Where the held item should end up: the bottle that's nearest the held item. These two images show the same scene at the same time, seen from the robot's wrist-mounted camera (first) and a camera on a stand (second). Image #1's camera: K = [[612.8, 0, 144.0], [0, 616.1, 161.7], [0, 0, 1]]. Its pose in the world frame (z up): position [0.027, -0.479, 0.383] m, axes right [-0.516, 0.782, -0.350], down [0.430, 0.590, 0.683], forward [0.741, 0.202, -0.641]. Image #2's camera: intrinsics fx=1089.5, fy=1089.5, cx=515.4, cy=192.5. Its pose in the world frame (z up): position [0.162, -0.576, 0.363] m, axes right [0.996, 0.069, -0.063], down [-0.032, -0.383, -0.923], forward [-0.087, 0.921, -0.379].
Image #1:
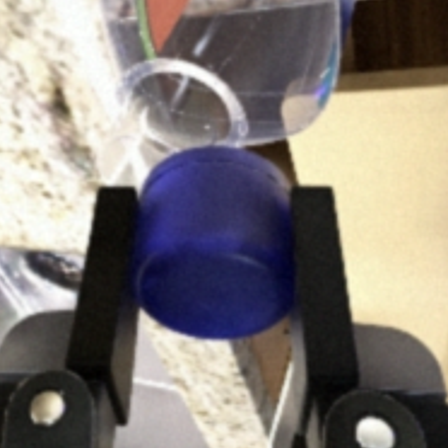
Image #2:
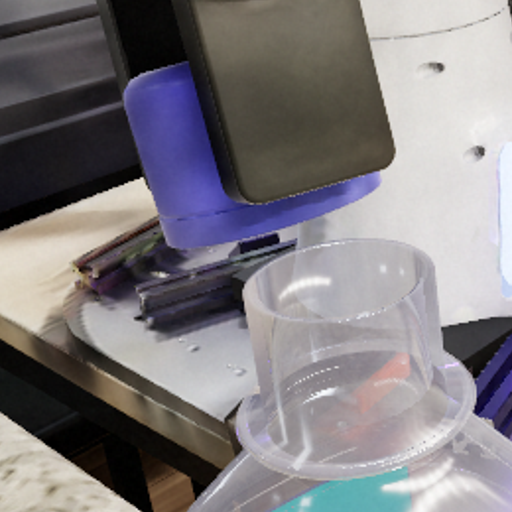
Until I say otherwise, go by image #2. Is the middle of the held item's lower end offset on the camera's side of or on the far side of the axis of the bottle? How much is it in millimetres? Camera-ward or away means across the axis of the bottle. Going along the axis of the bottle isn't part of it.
14.5 mm to the far side
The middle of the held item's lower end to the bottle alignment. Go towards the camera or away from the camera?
Towards
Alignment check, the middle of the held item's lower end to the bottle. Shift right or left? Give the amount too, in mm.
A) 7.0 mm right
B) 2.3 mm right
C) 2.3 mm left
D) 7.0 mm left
A
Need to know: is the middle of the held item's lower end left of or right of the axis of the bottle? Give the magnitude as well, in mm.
7.0 mm left
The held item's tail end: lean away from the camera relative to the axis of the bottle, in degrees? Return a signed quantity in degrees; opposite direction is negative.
13
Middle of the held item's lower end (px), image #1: (215, 203)
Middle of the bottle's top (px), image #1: (149, 174)
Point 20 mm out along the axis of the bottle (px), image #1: (114, 246)
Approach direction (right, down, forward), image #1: [0.35, -0.68, 0.64]
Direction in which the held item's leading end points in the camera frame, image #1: [0.10, -0.67, 0.73]
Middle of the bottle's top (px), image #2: (339, 278)
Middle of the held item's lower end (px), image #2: (277, 212)
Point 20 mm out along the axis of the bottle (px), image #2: (320, 135)
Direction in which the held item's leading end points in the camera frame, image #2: [0.25, 0.95, 0.20]
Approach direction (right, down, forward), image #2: [0.06, 0.92, 0.38]
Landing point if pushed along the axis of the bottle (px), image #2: (282, 242)
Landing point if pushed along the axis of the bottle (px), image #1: (222, 186)
